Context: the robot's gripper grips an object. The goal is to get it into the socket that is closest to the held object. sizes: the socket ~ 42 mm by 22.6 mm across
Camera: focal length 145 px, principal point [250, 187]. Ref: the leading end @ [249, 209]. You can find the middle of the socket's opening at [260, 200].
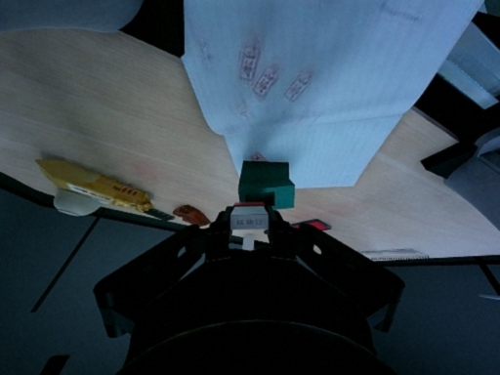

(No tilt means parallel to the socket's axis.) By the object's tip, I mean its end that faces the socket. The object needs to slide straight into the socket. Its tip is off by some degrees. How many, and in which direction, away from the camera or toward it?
21 degrees, away from the camera.
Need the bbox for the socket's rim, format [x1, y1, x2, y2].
[244, 191, 275, 208]
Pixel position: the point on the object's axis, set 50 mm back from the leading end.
[249, 218]
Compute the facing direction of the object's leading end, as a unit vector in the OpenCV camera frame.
[-0.01, -0.03, 1.00]
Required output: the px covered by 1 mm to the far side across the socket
0.6
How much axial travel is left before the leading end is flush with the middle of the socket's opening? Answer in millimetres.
Unclear from this far: roughly 10 to 32 mm. A closer look would settle it.
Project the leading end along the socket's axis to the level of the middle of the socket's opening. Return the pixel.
[248, 203]
